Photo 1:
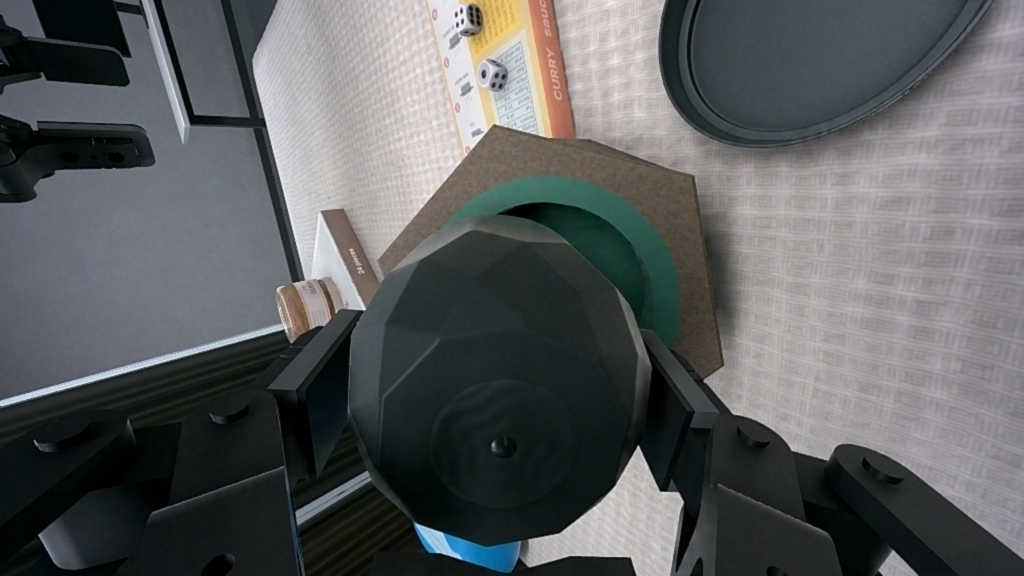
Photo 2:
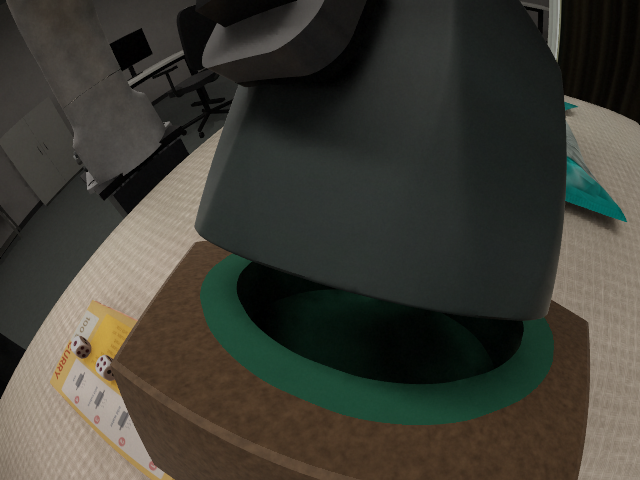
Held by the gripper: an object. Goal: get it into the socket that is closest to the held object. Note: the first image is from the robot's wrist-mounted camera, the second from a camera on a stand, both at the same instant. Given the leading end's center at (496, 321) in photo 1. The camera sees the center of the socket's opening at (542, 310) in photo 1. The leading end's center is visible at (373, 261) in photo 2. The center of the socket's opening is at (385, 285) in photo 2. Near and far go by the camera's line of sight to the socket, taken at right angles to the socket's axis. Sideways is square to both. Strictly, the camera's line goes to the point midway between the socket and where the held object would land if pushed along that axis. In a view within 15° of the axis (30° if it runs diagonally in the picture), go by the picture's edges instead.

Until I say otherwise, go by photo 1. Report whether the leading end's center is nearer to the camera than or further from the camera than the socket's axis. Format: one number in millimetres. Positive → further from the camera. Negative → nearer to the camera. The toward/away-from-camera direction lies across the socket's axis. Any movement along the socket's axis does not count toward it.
+7
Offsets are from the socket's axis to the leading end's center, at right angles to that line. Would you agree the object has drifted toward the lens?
No
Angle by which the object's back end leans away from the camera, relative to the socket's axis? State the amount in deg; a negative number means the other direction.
-6
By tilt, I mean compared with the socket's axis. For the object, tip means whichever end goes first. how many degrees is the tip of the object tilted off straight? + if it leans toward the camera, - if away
-6°
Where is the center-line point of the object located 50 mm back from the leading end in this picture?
(501, 399)
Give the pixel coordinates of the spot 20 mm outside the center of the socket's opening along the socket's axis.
(536, 330)
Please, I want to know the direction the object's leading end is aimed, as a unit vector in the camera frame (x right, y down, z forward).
[-0.06, -0.25, 0.97]
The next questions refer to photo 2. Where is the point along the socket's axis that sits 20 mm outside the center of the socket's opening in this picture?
(397, 213)
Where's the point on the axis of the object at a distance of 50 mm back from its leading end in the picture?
(412, 59)
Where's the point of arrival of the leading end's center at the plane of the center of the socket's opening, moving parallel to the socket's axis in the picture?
(365, 306)
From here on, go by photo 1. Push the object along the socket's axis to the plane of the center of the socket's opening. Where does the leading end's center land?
(502, 312)
